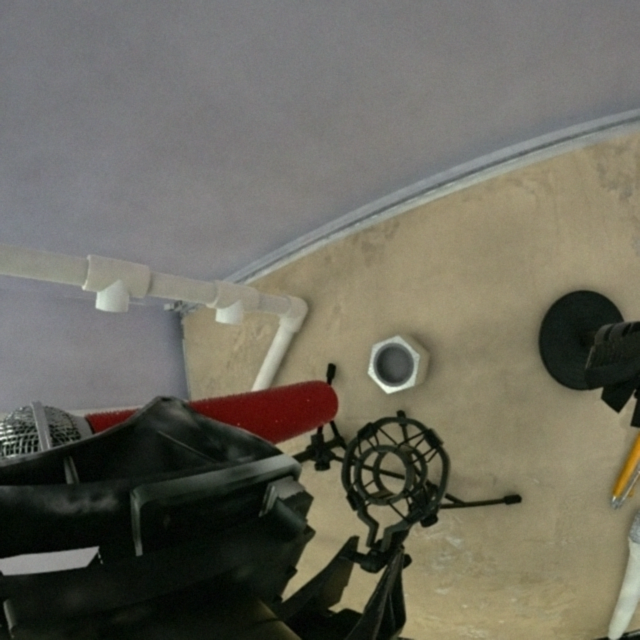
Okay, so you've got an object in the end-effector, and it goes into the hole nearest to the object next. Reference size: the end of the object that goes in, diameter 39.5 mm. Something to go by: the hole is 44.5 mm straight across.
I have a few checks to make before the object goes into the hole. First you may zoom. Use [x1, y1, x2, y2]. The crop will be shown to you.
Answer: [160, 220, 480, 540]
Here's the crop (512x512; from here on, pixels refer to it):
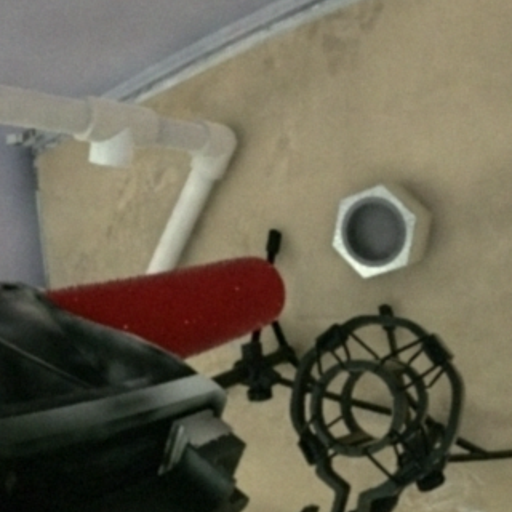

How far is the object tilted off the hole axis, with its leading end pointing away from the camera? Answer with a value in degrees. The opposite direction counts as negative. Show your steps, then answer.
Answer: If it were straight, the object would be seen about 38° from end-on
It's seen about 35° from end-on
Its back end leans 38 - 35 = 3° towards the camera, so its leading end points away from the camera
Answer: 3

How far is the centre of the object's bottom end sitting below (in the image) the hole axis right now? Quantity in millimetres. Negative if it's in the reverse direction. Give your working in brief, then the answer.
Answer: Leading end at [255, 291], hole at [372, 231]
Gap along the axis ≈ 135.2 mm
Pushed straight in, it lands at [362, 262]
Its miss has a component of 27.1 px down in the image
Scale that way ≈ 1.33 px/mm
Offset = 27.1 / 1.33 = 20.4 mm
Answer: 20.4

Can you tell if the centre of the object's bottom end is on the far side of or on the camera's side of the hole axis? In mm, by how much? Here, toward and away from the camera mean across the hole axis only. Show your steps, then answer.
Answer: Leading end at [255, 291], hole at [372, 231]
Gap along the axis ≈ 135.2 mm
Pushed straight in, it lands at [362, 262]
Its miss has a component of 16.9 px away from the camera
Scale that way ≈ 1.22 px/mm
Offset = 16.9 / 1.22 = 13.9 mm
Answer: 13.9 mm to the far side

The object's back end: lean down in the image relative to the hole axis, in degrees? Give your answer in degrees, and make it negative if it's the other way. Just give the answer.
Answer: 2

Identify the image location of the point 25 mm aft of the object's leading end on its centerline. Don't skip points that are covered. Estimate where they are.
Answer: [227, 300]

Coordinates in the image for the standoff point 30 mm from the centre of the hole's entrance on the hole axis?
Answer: [355, 234]

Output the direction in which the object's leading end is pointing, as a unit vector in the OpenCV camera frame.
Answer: [0.54, 0.05, 0.84]

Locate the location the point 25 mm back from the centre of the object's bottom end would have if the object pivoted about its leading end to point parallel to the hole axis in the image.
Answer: [224, 299]
